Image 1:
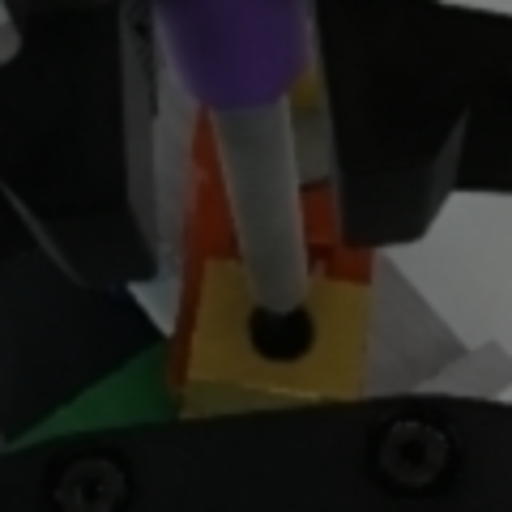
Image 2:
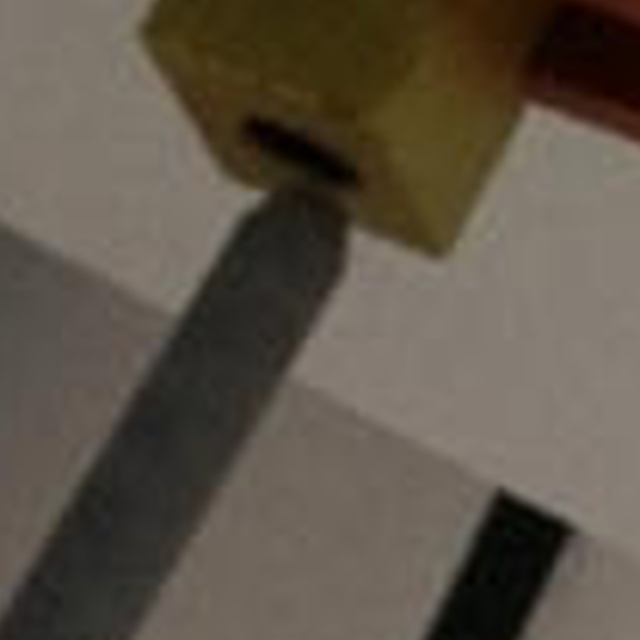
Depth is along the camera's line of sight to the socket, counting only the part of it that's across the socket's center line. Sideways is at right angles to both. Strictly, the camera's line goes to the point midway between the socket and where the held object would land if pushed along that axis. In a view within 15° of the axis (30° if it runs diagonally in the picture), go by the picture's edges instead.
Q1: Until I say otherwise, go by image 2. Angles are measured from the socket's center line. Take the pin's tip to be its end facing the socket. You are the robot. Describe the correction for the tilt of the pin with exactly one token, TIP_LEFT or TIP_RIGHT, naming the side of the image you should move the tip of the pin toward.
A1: TIP_LEFT
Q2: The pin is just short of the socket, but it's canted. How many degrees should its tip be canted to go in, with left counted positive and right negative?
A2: +2°
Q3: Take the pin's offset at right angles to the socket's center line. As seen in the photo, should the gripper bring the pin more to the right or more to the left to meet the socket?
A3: It should bring it more to the left.
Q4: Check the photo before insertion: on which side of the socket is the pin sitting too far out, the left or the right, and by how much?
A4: The right, 2.8 mm
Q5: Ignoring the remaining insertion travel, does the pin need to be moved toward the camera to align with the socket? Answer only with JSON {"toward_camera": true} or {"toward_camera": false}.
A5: {"toward_camera": false}
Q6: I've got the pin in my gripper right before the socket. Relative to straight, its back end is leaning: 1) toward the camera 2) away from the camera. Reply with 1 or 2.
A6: 1
